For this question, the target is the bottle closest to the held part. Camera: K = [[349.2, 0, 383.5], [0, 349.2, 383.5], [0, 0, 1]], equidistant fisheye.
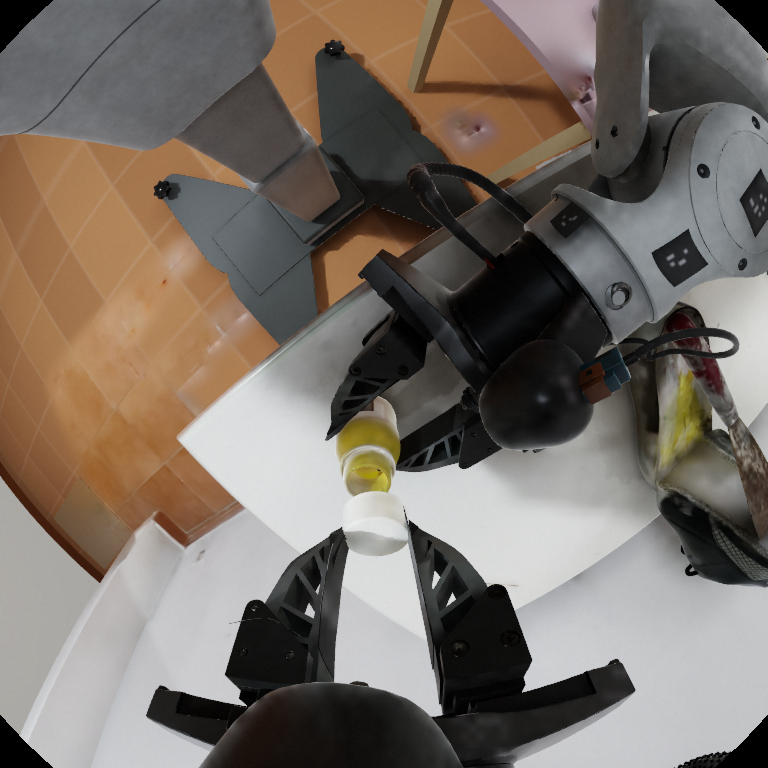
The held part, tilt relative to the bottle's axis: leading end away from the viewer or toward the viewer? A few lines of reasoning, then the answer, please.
If it were straight, the held part would be seen about 42° from end-on
It's seen about 50° from end-on
Its tail end leans 50 - 42 = 8° away from the viewer, so its leading end points toward the viewer
=> Toward
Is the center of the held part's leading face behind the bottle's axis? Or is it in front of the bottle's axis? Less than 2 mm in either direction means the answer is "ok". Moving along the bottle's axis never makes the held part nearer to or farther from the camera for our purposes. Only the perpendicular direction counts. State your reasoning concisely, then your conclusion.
Leading end at [375, 512], bottle at [369, 484]
Gap along the axis ≈ 22.9 mm
Pushed straight on, it lands at [374, 484]
Its miss has a component of 0.1 px away from the viewer
Scale that way ≈ 1.45 px/mm
Offset = 0.1 / 1.45 = 0.1 mm
=> ok
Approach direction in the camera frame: [-0.04, -0.35, 0.94]
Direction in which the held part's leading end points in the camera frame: [-0.04, -0.48, 0.88]
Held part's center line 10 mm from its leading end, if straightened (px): [375, 526]
